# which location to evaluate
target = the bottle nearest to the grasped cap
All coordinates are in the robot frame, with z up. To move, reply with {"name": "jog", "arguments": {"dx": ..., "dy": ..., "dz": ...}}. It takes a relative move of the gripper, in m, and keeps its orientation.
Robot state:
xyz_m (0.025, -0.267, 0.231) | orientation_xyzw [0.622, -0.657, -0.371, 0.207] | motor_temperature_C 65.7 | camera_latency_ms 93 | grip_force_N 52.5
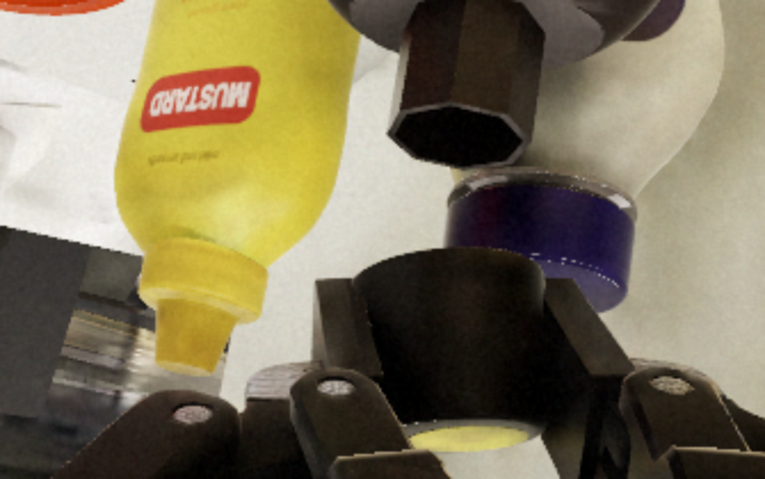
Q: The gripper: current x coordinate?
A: 0.025

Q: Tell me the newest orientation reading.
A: [0.622, -0.657, -0.371, 0.207]
